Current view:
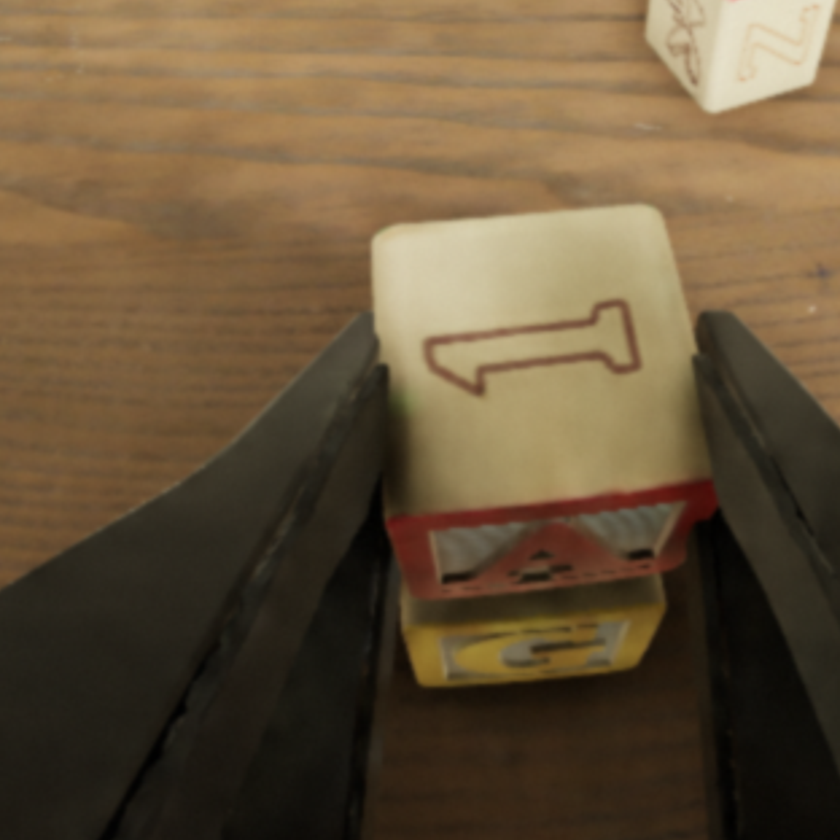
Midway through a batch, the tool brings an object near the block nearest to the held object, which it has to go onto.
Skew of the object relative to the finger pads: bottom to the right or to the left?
Left
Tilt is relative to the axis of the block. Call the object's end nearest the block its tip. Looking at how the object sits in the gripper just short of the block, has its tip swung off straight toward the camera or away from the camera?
Its tip has swung 5° away from the camera.
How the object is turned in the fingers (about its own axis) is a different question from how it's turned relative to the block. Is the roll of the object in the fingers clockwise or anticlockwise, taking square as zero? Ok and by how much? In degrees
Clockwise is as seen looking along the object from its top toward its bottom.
Anticlockwise, 8°
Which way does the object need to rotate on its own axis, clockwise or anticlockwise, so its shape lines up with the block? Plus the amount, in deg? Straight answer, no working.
Clockwise, 1°
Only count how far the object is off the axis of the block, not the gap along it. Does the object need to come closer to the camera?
Yes.
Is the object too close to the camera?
No.
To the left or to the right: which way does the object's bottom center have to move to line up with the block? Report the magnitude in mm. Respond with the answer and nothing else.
0 mm
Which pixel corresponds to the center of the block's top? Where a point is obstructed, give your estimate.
[523, 501]
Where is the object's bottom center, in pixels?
[529, 467]
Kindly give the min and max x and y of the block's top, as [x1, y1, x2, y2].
[396, 383, 666, 630]
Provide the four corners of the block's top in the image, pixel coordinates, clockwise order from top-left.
[396, 399], [623, 383], [666, 606], [405, 630]
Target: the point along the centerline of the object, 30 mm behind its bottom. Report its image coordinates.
[539, 345]
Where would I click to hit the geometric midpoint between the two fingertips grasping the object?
[544, 357]
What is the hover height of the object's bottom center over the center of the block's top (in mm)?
4 mm
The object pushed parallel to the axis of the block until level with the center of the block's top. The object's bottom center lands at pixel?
[528, 481]
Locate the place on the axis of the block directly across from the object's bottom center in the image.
[524, 487]
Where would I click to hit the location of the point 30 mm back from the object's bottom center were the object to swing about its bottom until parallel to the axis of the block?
[539, 322]
